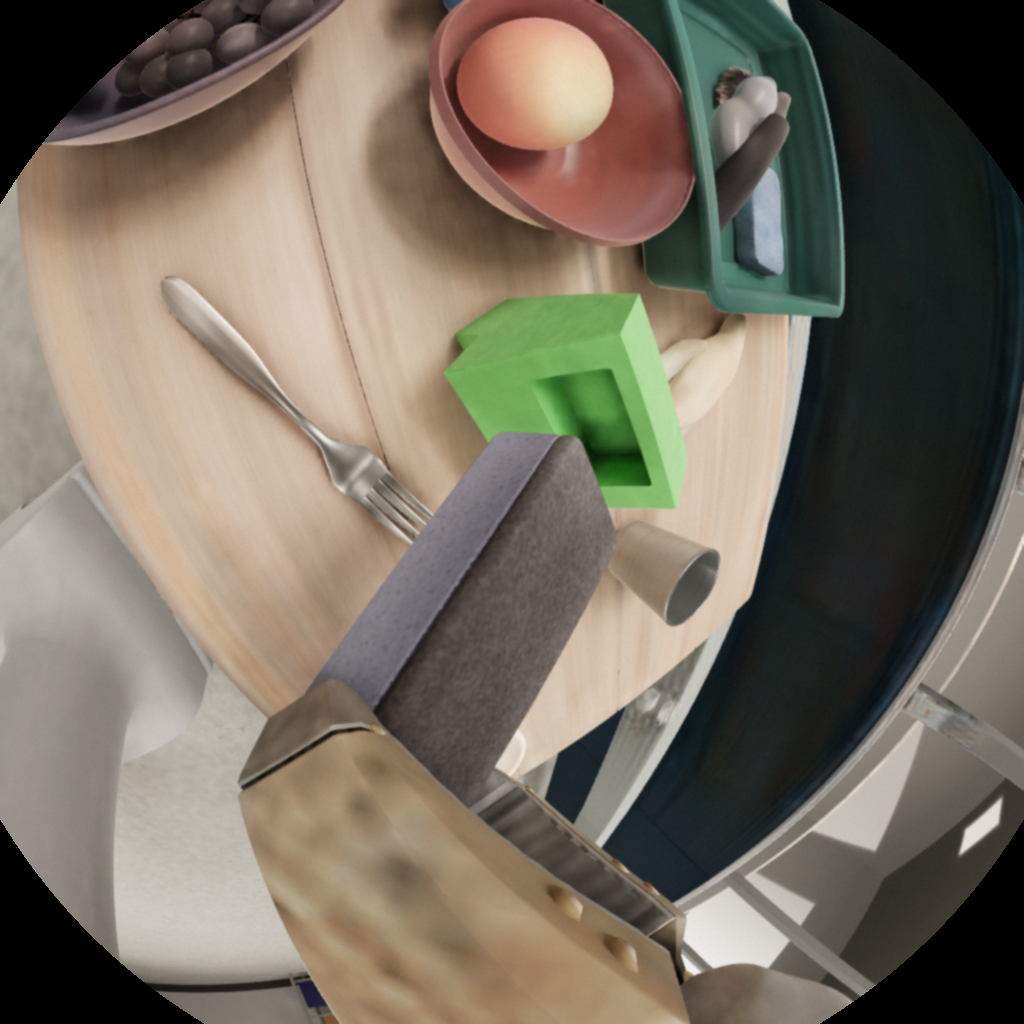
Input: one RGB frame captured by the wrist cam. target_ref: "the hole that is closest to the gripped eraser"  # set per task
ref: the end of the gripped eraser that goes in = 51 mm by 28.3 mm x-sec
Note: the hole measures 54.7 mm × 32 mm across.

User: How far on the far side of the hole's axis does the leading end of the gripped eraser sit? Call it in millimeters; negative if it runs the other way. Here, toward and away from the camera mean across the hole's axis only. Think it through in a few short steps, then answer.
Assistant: Leading end at (566, 485), hole at (594, 435)
Gap along the axis ≈ 27.5 mm
Pushed straight in, it lands at (590, 432)
Its miss has a component of 1.1 px to the near side
Scale that way ≈ 1.91 px/mm
Offset = 1.1 / 1.91 = 0.6 mm
=> -0.6
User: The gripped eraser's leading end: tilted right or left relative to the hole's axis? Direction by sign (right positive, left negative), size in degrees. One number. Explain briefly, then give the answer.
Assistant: Leading end at (566, 485)
50 mm back along its center line: (486, 615)
If it were straight, that would be at (503, 620)
The difference has a component of 17.6 px left
At about 3.63 px/mm, that's 17.6 / 3.63 = 4.8 mm
Its tail end leans asin(4.8 / 50) = 6° that way, so its leading end points right
=> 6
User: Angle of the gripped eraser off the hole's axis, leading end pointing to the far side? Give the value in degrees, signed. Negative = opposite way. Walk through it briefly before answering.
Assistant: Leading end at (566, 485)
50 mm back along its center line: (486, 615)
If it were straight, that would be at (503, 620)
The difference has a component of 4.0 px to the far side
At about 1.03 px/mm, that's 4.0 / 1.03 = 3.9 mm
Its tail end leans asin(3.9 / 50) = 4° that way, so its leading end points to the near side
=> -4
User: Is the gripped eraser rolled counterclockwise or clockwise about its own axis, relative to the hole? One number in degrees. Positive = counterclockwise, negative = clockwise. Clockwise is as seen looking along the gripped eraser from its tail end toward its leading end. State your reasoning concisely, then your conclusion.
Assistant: Across its leading end, its midline runs from (532, 480) to (604, 491)
Matched to the hole, that would run from (533, 482) to (603, 489)
So it's rolled about 4° clockwise
=> -4
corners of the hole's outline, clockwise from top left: (527, 381), (610, 367), (652, 486), (581, 486)
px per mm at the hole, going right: 2.7
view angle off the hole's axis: 45°
